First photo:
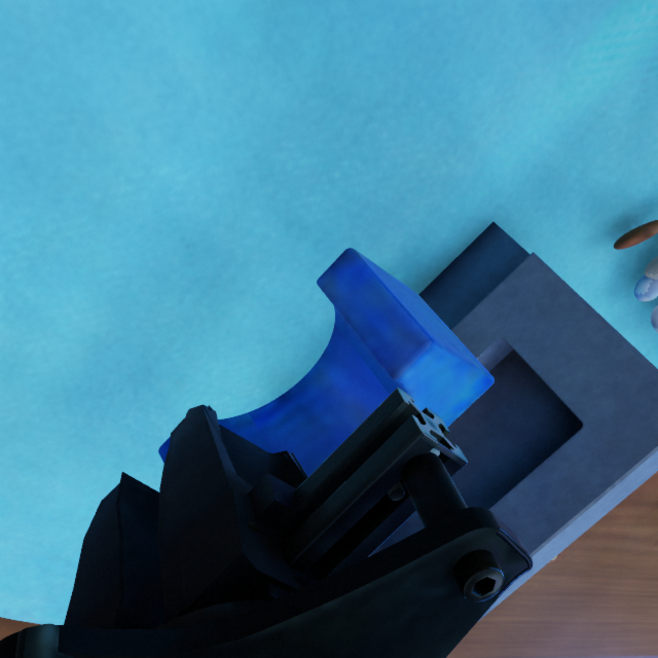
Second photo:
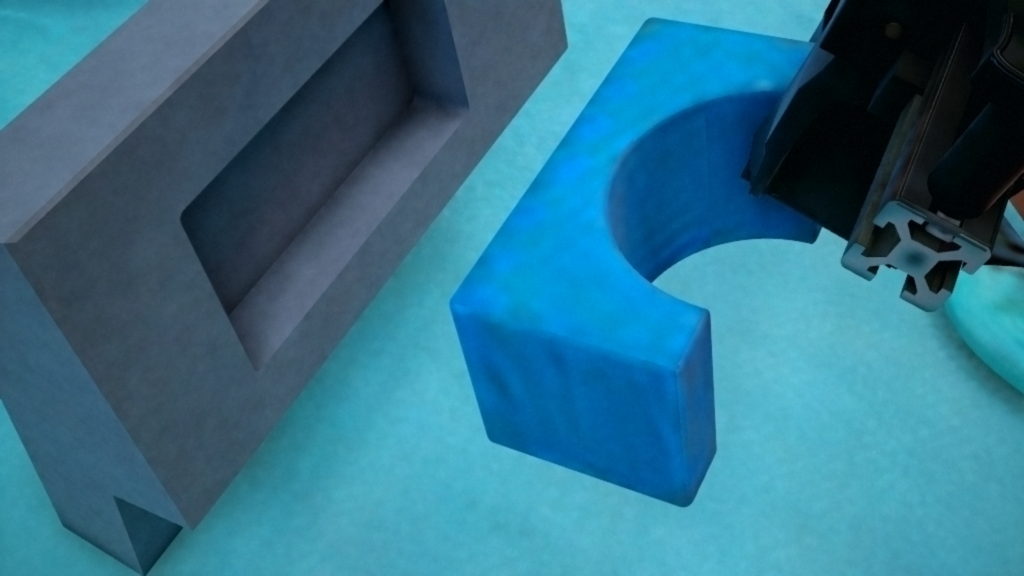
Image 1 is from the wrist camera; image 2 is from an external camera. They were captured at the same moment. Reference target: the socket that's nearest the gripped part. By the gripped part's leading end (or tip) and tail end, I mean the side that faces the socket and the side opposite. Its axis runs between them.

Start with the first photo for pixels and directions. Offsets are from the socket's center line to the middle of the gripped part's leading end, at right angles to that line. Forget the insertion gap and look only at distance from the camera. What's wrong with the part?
Too far from the camera.

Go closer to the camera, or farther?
Closer.

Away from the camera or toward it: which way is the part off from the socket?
away
